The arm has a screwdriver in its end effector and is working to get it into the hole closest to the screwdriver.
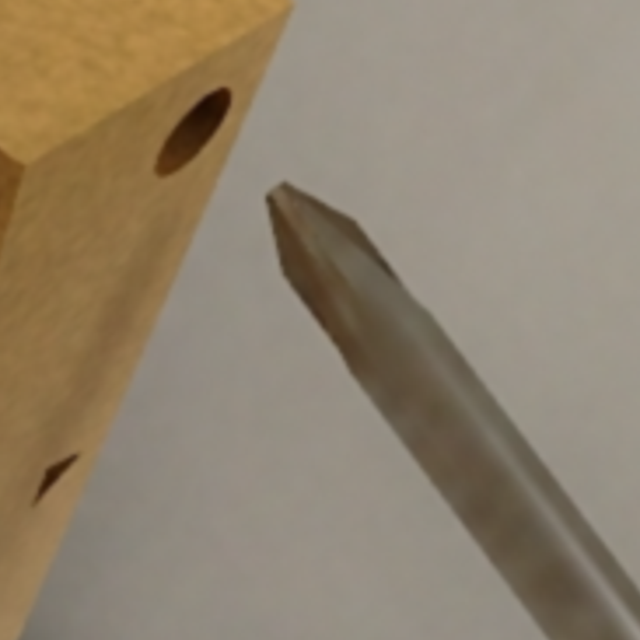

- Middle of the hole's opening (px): (194, 132)
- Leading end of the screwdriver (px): (275, 189)
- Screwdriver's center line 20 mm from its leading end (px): (454, 428)
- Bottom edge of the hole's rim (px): (157, 176)
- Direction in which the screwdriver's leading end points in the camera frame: [-0.61, -0.79, 0.11]
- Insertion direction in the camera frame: [-0.79, -0.61, 0.10]
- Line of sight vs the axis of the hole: 72°
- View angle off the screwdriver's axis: 77°
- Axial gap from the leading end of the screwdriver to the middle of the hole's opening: 6.2 mm
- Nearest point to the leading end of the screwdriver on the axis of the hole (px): (265, 189)
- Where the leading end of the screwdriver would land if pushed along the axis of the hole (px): (205, 133)
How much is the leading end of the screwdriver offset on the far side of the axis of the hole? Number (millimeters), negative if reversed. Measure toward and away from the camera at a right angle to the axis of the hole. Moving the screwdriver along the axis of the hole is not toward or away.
+2.0
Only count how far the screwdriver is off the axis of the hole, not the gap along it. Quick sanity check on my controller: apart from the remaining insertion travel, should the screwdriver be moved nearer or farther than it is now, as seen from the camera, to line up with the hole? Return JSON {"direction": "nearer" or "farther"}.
{"direction": "nearer"}
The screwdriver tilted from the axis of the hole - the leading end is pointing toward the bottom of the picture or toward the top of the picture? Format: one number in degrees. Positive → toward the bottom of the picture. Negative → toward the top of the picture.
-15
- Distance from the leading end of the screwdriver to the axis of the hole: 2.0 mm
